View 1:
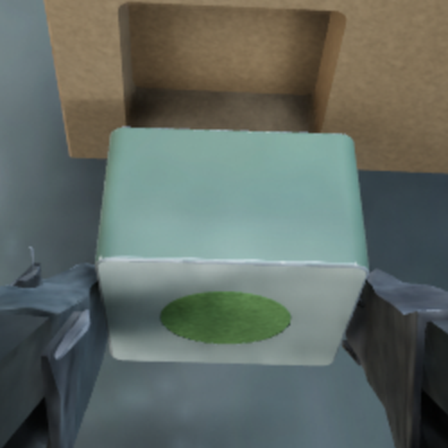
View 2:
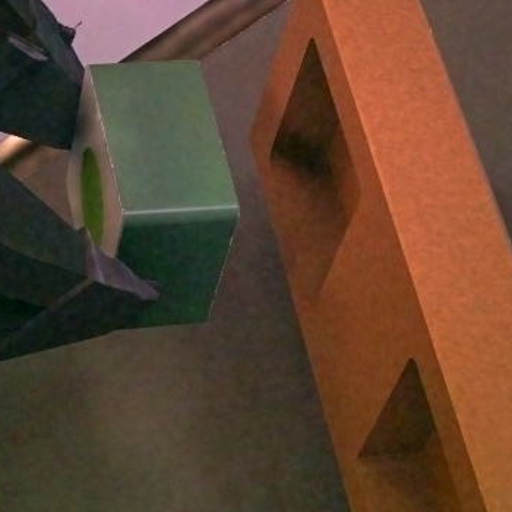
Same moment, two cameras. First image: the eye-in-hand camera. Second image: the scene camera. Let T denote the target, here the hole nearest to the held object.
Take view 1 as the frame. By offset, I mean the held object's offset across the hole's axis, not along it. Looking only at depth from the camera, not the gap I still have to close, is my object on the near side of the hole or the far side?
It's on the far side.

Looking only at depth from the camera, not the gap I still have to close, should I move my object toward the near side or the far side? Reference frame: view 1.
Toward the near side.

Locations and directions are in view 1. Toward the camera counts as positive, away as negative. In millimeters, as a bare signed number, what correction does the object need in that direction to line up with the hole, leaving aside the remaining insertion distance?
3.6
